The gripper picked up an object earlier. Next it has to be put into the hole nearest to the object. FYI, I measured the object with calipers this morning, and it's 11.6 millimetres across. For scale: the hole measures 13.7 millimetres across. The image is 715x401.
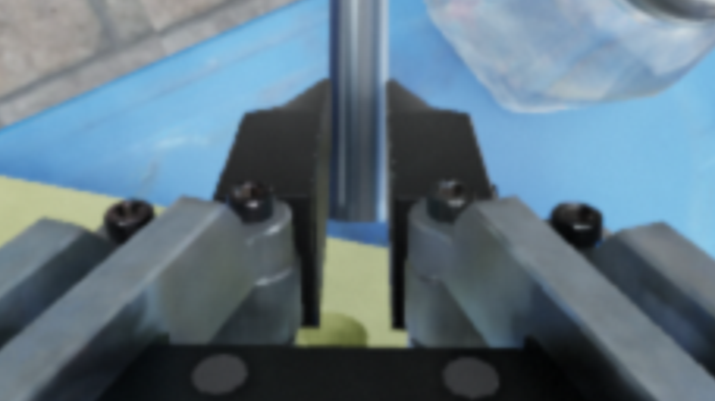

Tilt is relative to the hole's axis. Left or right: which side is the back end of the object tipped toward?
Left
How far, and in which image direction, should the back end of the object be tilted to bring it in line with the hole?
10° to the right
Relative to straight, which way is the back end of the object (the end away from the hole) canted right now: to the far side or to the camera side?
Far side
